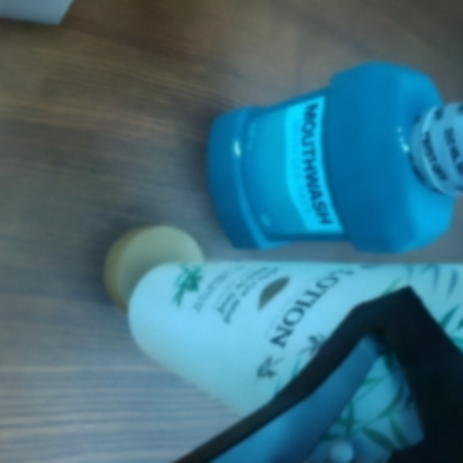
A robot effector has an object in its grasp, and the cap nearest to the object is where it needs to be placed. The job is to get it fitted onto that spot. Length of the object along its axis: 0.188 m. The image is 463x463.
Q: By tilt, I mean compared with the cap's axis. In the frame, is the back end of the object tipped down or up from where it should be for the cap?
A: up

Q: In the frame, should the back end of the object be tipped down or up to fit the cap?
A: down

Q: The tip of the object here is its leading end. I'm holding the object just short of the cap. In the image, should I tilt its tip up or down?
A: Up

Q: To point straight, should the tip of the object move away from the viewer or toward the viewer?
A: toward

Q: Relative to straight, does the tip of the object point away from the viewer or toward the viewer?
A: away

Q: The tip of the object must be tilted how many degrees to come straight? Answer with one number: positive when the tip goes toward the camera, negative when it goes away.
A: +4°

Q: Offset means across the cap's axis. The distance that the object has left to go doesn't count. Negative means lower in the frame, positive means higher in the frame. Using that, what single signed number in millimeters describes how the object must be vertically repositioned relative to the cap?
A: +17 mm

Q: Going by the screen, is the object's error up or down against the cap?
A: The error is down on the screen.

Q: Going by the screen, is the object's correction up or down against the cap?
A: The correction is up on the screen.

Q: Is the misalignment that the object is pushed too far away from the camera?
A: Yes
